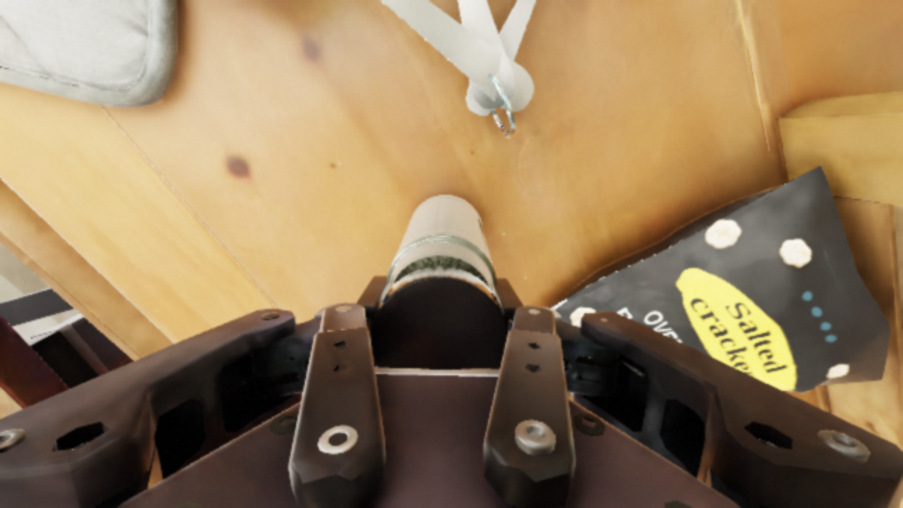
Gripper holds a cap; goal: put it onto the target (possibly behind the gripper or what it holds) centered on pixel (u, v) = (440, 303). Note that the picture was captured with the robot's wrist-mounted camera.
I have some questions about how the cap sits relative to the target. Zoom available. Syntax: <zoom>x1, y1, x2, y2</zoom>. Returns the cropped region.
<zoom>370, 220, 580, 430</zoom>
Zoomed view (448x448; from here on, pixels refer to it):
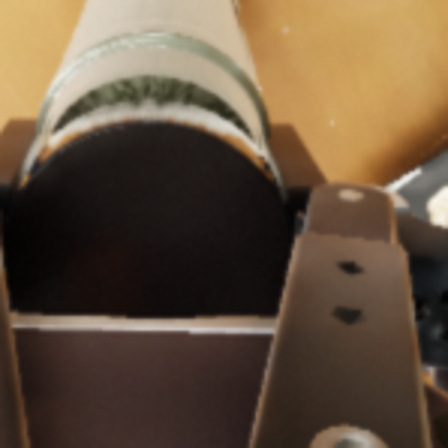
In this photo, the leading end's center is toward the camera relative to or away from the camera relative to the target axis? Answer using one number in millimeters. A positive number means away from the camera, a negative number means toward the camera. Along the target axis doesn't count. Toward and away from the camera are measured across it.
6
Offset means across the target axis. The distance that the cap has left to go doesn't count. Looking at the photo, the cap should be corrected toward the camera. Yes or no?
Yes
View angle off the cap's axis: 25 degrees
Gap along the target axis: 5 mm
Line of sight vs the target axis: 30 degrees
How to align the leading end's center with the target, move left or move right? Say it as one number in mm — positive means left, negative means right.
1
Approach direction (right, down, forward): [0.00, -0.37, 0.93]
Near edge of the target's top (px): x=157, y=67
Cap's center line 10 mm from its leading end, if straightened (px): x=148, y=264
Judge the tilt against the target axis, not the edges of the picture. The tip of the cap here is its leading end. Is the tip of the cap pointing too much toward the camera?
No
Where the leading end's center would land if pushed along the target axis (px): x=152, y=209
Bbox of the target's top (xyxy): [33, 69, 268, 273]
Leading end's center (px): x=150, y=227
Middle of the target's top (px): x=150, y=177
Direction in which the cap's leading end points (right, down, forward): [0.00, -0.23, 0.97]
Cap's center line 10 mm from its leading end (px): x=149, y=255
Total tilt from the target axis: 9 degrees
